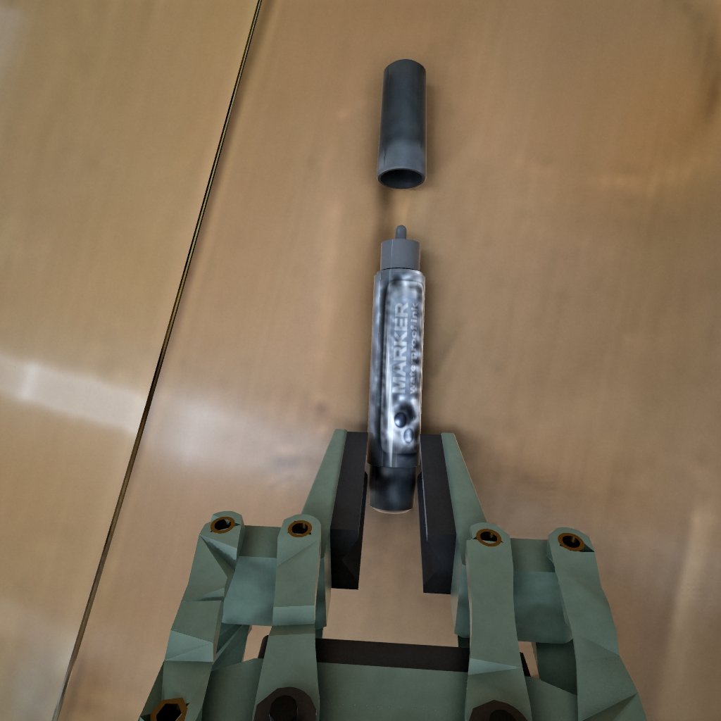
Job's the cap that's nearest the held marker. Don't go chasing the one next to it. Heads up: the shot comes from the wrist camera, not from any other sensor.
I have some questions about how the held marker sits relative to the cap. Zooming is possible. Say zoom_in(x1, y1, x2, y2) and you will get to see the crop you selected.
zoom_in(230, 90, 520, 380)
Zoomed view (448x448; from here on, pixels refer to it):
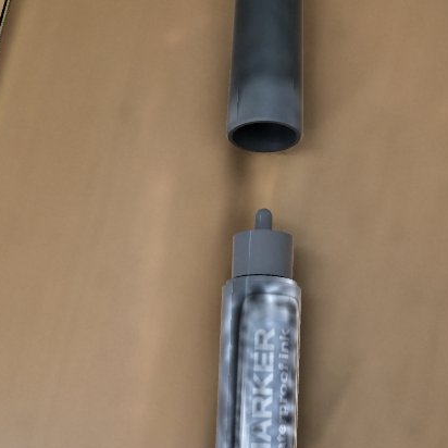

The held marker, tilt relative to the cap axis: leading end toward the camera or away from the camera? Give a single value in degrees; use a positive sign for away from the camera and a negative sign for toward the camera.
-2

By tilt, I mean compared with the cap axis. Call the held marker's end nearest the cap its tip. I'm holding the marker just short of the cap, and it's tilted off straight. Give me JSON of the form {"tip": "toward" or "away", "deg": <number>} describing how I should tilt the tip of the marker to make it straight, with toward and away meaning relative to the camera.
{"tip": "away", "deg": 2}

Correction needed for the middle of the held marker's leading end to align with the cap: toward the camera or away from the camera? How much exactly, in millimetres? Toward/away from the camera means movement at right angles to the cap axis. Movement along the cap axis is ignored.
3.0 mm away

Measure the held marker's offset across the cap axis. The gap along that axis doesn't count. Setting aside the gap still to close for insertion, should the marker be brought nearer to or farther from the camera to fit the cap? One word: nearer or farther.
farther

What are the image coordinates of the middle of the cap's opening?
(264, 137)

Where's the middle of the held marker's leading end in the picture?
(264, 208)

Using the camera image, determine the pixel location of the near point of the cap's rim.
(264, 122)

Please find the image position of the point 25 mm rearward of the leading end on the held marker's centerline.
(260, 310)

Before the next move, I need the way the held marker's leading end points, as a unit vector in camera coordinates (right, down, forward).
[0.04, -1.00, 0.04]

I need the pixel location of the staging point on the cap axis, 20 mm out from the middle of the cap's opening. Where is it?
(261, 216)

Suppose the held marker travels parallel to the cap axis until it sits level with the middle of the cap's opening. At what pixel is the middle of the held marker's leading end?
(266, 131)
